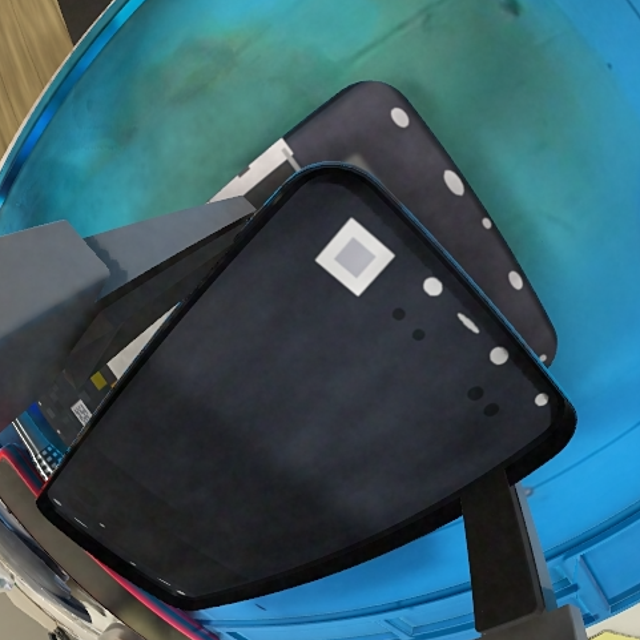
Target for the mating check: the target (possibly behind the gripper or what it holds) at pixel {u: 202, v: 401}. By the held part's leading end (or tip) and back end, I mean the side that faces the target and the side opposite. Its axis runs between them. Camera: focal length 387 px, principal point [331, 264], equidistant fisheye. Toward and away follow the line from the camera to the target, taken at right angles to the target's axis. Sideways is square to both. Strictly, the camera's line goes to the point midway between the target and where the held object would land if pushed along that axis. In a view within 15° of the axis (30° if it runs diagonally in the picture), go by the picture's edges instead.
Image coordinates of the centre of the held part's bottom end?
[219, 491]
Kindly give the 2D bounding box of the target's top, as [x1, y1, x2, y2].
[27, 60, 571, 535]
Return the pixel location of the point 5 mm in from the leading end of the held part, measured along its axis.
[213, 505]
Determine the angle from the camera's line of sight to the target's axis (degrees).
45 degrees
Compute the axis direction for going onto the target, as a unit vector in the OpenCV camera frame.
[0.19, -0.22, 0.96]
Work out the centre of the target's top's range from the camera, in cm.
10.5 cm
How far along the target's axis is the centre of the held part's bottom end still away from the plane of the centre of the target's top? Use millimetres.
9.4 mm
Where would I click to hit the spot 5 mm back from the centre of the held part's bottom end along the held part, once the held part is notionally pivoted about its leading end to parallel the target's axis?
[211, 504]
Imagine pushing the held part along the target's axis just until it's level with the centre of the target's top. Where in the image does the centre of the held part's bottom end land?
[232, 470]
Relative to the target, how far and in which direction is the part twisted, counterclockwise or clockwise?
It's twisted 8° counterclockwise.
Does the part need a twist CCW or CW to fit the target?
It needs an 8° twist CW.
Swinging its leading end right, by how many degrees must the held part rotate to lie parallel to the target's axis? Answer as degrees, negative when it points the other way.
7
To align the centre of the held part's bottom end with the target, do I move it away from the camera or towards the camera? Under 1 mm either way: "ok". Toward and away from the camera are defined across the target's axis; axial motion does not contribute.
towards
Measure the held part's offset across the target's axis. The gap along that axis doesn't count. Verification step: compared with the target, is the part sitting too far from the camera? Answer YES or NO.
YES
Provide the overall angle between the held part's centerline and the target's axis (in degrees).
7 degrees
